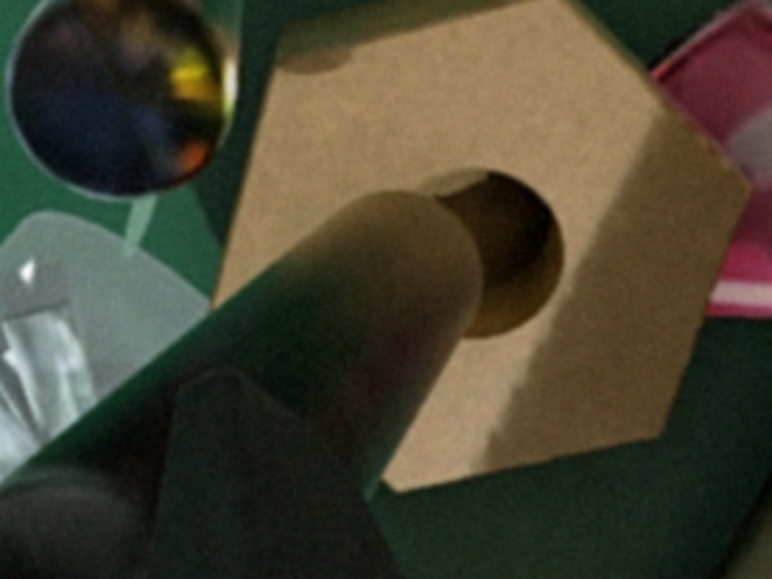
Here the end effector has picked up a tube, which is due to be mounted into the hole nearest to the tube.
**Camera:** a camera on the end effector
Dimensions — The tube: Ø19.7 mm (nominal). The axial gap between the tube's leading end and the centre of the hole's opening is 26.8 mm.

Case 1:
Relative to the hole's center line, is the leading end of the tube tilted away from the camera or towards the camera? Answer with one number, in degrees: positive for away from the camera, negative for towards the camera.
9
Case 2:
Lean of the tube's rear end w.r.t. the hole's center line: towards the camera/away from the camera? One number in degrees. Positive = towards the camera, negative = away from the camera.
9
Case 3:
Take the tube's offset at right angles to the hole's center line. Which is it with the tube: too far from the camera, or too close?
Too close to the camera, 8.4 mm.
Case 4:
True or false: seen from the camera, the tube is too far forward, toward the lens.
True
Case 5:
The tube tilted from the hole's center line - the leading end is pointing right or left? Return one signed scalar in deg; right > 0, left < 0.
10
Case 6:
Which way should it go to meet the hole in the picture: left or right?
Right
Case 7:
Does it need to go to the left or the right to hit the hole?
right
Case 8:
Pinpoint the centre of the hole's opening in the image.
(471, 255)
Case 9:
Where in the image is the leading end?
(397, 273)
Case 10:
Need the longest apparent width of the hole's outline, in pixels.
185 px
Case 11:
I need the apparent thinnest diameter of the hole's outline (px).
171 px
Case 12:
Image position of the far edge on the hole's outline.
(478, 339)
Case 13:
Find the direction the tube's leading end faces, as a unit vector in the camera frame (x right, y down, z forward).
[0.29, -0.14, 0.95]
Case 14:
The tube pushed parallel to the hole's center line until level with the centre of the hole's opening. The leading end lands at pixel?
(396, 200)
